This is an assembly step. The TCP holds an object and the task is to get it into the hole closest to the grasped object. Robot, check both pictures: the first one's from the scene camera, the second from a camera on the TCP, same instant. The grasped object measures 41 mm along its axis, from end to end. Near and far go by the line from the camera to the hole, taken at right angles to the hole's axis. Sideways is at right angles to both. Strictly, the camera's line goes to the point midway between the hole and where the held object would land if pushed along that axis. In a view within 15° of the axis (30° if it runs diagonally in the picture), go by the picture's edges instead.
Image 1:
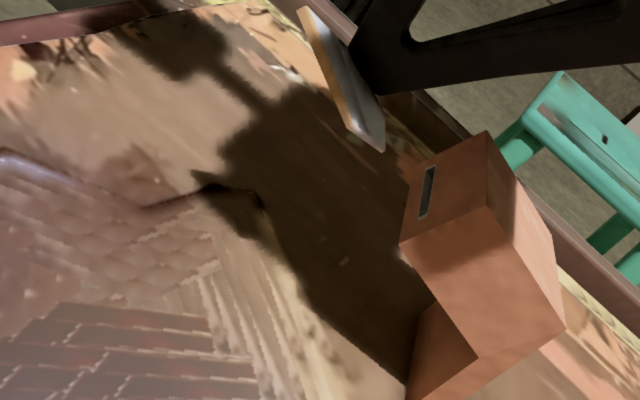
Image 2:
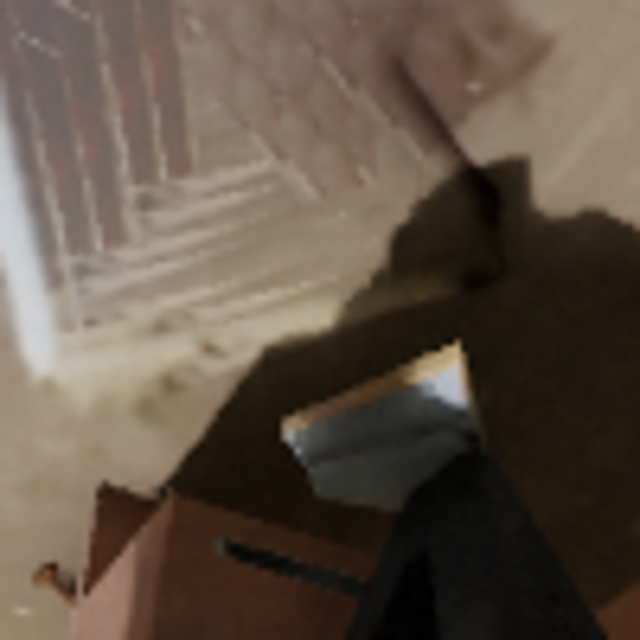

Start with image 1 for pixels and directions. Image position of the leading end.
(384, 144)

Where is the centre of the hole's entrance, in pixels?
(427, 190)

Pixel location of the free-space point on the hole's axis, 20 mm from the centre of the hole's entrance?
(387, 132)

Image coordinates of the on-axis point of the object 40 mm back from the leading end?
(303, 13)

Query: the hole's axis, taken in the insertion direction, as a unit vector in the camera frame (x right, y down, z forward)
[0.57, 0.76, 0.31]

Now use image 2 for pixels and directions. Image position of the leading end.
(341, 501)

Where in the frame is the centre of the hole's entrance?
(304, 572)

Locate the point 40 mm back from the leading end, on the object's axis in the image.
(449, 356)

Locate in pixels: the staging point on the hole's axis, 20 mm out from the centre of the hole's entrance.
(369, 511)

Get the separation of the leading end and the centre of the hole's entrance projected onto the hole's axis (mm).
19 mm

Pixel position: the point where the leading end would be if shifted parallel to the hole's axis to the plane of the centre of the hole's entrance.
(282, 558)

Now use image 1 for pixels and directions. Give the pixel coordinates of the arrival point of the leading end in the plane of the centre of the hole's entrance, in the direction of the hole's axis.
(422, 199)

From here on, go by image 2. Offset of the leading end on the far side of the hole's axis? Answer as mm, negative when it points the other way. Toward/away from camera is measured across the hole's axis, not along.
-1

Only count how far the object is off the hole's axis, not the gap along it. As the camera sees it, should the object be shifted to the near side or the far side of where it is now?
the far side

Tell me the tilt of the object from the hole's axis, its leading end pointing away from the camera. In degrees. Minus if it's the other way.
11

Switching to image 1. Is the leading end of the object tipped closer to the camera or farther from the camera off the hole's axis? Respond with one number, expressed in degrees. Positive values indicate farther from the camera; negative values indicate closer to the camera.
11
